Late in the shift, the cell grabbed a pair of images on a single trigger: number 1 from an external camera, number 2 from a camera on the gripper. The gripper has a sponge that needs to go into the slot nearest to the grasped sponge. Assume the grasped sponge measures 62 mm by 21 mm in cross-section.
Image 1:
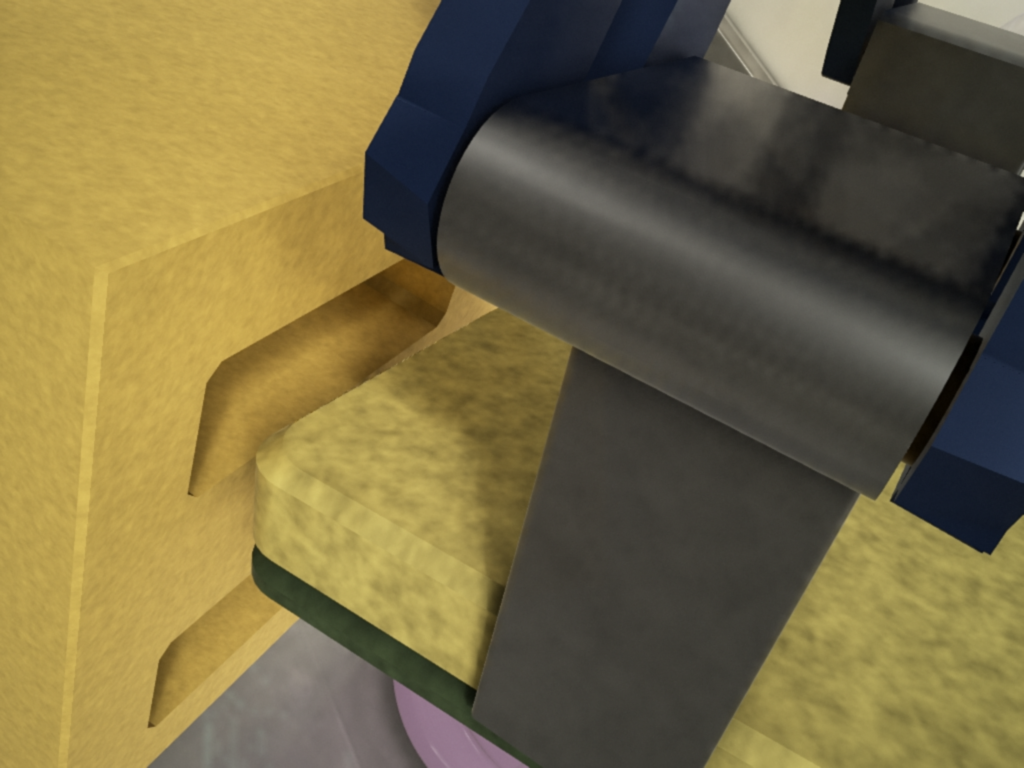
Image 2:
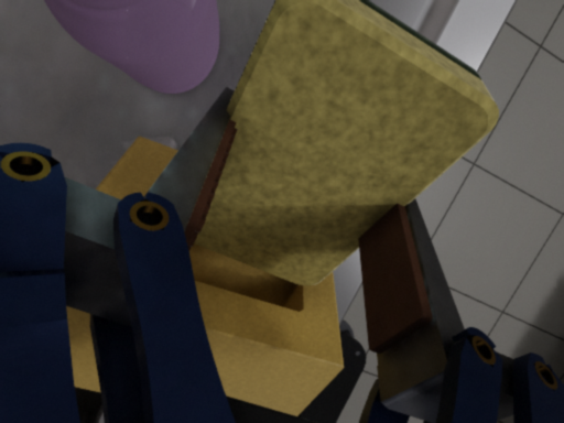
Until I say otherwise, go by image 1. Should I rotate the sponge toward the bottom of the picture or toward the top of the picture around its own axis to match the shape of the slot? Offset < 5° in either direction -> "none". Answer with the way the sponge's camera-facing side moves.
none
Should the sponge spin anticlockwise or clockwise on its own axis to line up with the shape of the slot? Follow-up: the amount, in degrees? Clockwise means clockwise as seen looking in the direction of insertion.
anticlockwise, 0.8°
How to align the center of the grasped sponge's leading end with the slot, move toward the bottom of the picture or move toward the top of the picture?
up
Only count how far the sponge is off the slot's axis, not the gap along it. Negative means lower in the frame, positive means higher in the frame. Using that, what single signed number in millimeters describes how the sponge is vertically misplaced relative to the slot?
-6.2 mm
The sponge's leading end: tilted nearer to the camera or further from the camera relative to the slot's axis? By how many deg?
further, 10.3°
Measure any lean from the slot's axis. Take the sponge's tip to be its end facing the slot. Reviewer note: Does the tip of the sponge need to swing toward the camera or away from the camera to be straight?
The tip needs to swing 10.3° toward the camera.
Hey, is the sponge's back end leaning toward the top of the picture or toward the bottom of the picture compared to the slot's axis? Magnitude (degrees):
up, 4.6°
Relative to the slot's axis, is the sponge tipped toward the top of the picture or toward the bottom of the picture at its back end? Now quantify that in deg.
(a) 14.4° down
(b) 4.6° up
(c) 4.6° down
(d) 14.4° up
b
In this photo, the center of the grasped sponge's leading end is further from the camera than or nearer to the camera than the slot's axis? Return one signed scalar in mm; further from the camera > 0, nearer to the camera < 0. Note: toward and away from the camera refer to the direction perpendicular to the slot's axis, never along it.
2.1
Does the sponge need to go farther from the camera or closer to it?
Closer to the camera, by 2.1 mm.
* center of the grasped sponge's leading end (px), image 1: (390, 414)
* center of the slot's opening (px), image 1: (353, 340)
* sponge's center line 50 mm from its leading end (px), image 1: (710, 580)
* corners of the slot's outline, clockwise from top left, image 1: (208, 368), (479, 215), (442, 323), (185, 505)
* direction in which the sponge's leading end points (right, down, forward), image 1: [-0.84, -0.40, 0.37]
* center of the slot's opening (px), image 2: (234, 270)
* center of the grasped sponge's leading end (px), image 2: (249, 246)
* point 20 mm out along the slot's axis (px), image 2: (250, 237)
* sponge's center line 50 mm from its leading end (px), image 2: (309, 164)
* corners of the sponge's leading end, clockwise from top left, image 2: (191, 202), (309, 252), (306, 290), (176, 238)
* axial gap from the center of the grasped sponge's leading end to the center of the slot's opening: 10.0 mm
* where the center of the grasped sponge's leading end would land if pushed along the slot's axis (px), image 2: (241, 262)
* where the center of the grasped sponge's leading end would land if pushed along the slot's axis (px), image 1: (334, 379)
